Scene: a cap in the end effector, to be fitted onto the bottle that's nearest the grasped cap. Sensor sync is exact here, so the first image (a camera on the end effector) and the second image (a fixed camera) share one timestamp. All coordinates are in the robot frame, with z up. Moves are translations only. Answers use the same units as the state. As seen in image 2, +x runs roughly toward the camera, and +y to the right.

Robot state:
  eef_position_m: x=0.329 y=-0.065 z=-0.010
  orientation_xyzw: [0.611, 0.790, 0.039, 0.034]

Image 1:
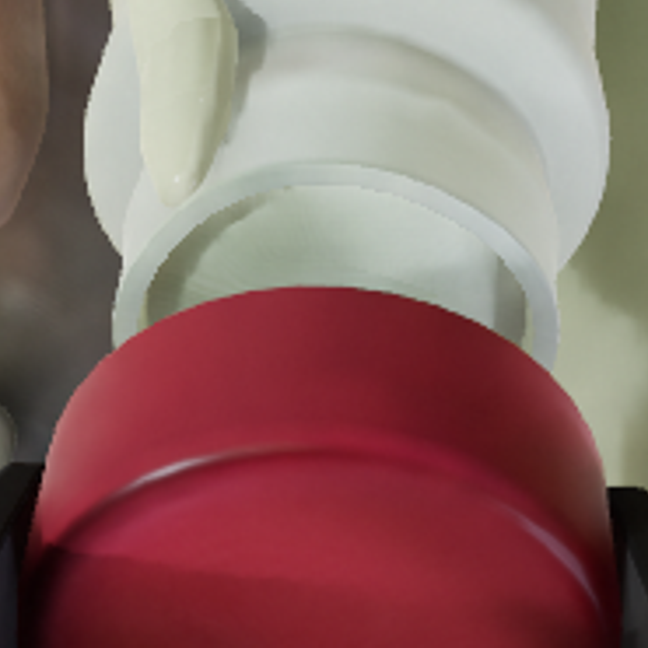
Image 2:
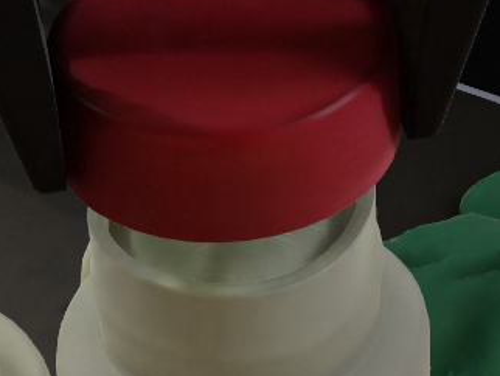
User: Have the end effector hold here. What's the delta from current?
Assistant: x=0.000 y=0.000 z=0.000
